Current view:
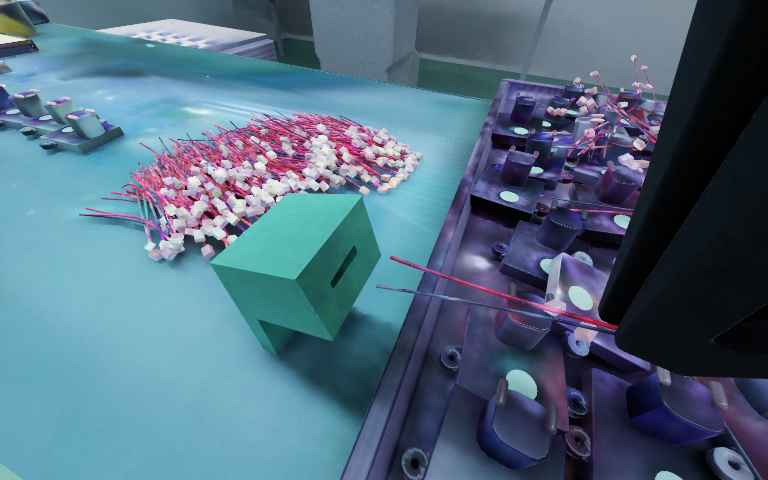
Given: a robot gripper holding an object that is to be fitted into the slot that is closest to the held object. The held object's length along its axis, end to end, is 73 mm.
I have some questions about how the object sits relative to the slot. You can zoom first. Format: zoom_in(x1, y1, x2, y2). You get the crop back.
zoom_in(280, 120, 560, 400)
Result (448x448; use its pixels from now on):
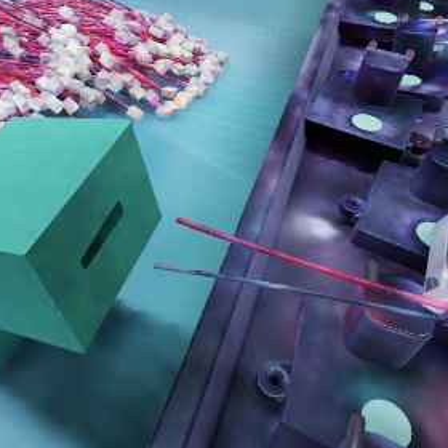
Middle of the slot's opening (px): (103, 233)
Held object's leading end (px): (165, 241)
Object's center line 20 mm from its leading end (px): (274, 270)
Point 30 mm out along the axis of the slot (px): (270, 259)
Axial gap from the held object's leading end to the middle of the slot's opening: 9.1 mm
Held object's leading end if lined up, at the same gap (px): (148, 240)
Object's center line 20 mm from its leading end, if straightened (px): (274, 257)
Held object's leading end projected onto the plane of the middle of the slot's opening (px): (123, 234)
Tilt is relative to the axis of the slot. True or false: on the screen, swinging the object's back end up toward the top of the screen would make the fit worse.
False
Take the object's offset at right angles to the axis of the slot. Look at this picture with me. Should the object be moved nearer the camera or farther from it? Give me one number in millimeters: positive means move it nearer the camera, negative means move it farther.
+6.9 mm
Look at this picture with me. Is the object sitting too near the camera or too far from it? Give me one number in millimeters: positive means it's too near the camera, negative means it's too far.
-6.9 mm
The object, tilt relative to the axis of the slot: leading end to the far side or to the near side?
Near side
